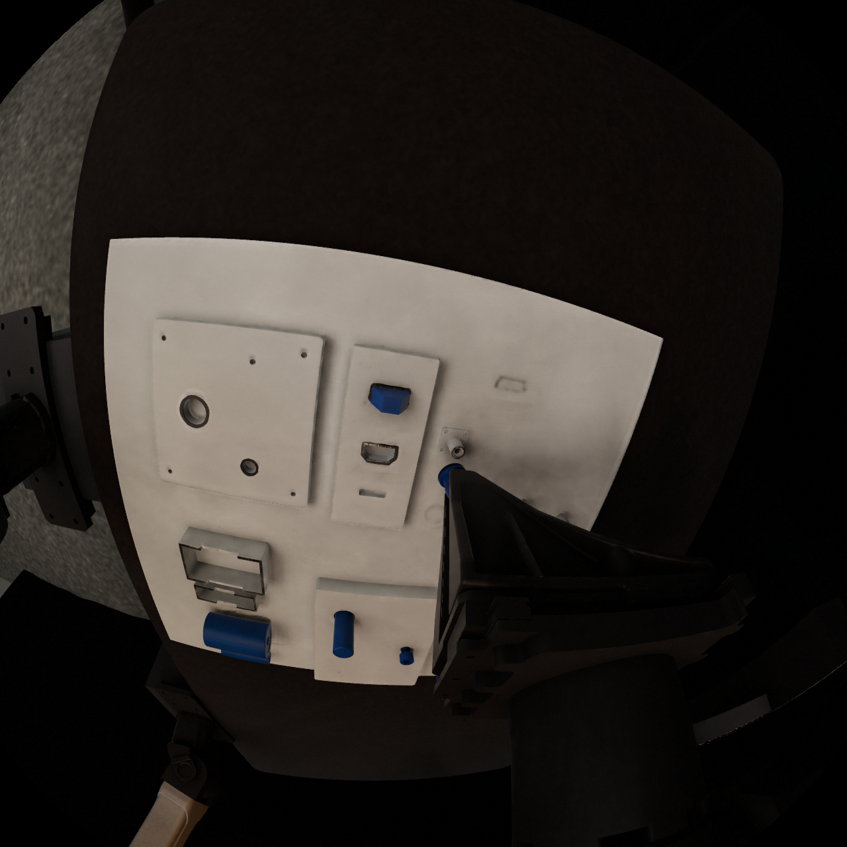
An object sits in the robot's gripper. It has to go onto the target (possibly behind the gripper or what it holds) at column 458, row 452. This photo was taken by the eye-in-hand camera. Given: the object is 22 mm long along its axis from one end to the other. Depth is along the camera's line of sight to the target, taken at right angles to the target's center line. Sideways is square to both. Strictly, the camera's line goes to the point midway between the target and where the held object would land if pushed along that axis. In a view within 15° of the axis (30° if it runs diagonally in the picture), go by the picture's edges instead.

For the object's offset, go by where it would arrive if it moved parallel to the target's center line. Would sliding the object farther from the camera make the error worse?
No
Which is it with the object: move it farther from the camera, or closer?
Move it farther from the camera, 10 mm.
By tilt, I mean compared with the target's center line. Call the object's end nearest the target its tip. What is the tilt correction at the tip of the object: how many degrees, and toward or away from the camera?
14.9° away from the camera
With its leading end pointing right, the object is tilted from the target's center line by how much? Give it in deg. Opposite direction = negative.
-5.2
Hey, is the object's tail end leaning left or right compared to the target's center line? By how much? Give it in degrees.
5.2° right
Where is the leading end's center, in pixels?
[451, 473]
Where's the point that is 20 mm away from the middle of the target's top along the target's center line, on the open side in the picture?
[466, 469]
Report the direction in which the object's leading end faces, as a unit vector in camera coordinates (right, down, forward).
[-0.30, -0.54, 0.79]
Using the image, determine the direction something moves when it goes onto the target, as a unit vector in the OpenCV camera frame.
[-0.12, -0.37, 0.92]
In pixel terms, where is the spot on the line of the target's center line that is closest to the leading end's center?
[472, 482]
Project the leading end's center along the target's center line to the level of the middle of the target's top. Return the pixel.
[440, 444]
